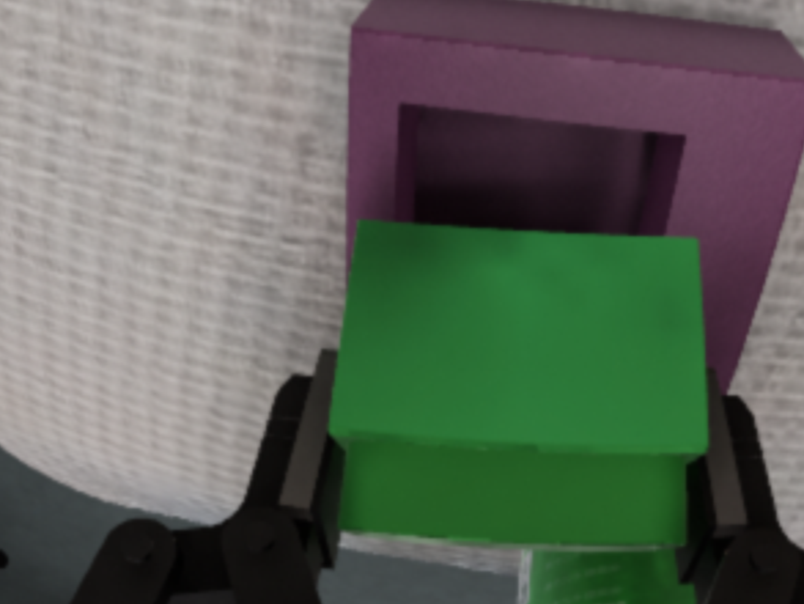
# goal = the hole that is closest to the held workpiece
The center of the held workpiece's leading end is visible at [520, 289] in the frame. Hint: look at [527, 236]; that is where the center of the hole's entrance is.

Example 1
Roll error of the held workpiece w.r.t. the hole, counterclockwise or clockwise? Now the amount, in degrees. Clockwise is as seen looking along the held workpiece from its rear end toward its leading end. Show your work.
Across its leading end, its midline runs from [375, 278] to [664, 294]
Matched to the hole, that would run from [374, 277] to [663, 296]
So it's rolled about 2° counterclockwise
Final answer: counterclockwise, 2 degrees
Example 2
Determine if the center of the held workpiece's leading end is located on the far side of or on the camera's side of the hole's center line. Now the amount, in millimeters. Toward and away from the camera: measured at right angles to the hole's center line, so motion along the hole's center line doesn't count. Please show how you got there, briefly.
Leading end at [520, 289], hole at [527, 236]
Gap along the axis ≈ 20.6 mm
Pushed straight in, it lands at [525, 236]
Its miss has a component of 0.6 px towards the camera
Scale that way ≈ 3.64 px/mm
Offset = 0.6 / 3.64 = 0.2 mm
Final answer: camera's side, 0.2 mm
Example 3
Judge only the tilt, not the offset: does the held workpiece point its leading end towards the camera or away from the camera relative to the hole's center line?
towards
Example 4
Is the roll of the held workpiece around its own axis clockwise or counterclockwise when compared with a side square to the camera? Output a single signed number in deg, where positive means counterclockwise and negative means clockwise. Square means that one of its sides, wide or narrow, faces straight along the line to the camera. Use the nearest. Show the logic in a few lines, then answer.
Across its leading end, its midline runs from [375, 278] to [664, 294]
Square to the camera, that would run from [375, 280] to [665, 293]
So it's rolled about 2° clockwise
Final answer: -2
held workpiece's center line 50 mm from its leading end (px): [508, 531]
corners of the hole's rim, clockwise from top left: [399, 102], [686, 135], [637, 347], [390, 319]
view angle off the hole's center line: 33 degrees
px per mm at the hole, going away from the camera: 3.6
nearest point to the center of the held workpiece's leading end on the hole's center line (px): [523, 290]
